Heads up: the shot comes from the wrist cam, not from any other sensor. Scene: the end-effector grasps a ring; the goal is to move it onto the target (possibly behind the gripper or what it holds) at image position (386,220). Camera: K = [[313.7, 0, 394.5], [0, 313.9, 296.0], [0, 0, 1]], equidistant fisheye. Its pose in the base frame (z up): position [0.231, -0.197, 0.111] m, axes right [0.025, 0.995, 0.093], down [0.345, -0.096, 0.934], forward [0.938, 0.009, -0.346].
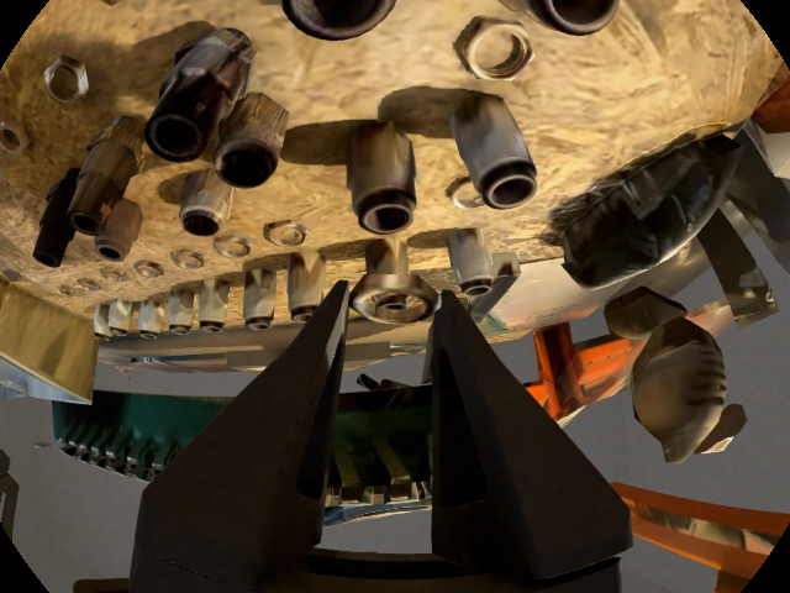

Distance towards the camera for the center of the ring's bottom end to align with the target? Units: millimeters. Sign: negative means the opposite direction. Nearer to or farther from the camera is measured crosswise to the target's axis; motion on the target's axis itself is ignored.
-9.3
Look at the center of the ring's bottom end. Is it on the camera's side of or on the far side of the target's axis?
Camera's side
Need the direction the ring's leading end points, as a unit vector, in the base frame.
[0.13, 0.14, -0.98]
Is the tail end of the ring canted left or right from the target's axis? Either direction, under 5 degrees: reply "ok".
Left
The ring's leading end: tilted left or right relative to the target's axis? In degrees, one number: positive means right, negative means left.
8
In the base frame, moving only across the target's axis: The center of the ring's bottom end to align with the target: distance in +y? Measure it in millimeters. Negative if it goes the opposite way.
-0.2
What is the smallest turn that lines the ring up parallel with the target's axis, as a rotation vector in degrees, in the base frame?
[-8, 7, 0]
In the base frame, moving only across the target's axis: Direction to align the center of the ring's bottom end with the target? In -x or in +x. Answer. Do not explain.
+x
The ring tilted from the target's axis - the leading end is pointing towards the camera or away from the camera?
Away
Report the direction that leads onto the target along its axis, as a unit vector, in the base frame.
[0.00, 0.00, -1.00]
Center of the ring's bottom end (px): [394, 296]
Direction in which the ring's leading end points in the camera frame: [0.05, -0.89, 0.46]
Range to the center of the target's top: 12.0 cm
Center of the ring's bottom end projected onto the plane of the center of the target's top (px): [385, 205]
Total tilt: 11 degrees
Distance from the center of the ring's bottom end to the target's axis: 9.3 mm
